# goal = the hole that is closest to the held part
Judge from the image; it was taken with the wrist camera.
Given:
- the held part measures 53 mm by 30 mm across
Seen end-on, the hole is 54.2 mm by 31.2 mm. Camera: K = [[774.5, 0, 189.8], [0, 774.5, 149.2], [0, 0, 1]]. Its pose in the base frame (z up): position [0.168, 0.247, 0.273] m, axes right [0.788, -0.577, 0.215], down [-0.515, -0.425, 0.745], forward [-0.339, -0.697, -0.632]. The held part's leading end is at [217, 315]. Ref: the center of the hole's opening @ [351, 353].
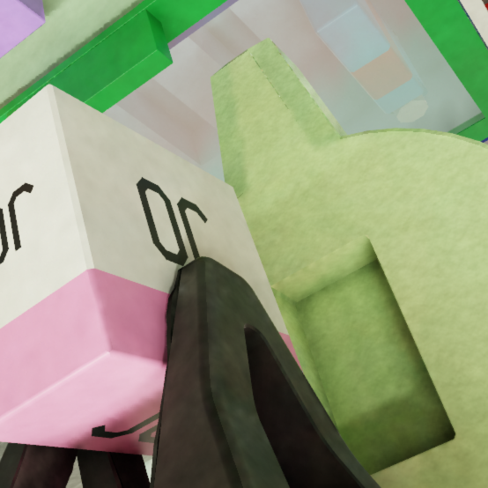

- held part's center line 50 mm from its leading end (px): [54, 260]
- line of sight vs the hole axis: 28°
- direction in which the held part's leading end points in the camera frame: [0.59, 0.35, 0.73]
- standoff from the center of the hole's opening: 36.6 mm
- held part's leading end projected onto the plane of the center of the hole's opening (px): [296, 355]
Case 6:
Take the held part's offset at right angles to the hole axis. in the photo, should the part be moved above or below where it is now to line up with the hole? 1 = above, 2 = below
1
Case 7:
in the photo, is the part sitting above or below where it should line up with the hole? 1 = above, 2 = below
2
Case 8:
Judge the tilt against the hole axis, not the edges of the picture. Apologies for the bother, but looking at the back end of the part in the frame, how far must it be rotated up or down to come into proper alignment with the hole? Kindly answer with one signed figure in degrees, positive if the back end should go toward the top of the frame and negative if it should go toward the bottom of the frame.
+5°
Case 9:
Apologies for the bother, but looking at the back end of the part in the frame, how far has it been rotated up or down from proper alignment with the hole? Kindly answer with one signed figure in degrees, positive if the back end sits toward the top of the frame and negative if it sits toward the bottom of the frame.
-5°
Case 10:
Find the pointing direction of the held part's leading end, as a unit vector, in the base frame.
[0.04, -1.00, -0.07]
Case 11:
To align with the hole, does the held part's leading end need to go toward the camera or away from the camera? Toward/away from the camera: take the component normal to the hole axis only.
toward
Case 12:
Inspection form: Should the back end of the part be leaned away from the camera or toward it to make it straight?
The back end should be leaned 2° away from the camera.
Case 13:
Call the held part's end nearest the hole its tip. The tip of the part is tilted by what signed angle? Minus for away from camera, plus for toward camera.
-2°
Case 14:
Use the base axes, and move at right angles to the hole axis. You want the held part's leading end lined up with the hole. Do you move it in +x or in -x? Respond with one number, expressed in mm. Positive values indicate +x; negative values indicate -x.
+13.8
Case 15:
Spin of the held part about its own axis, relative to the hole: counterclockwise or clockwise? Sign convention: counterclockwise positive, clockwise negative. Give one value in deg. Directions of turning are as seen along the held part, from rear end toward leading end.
+1
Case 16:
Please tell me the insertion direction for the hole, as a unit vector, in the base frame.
[0.00, -1.00, 0.00]
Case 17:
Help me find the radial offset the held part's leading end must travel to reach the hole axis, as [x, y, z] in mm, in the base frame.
[13.8, 0.0, 6.1]
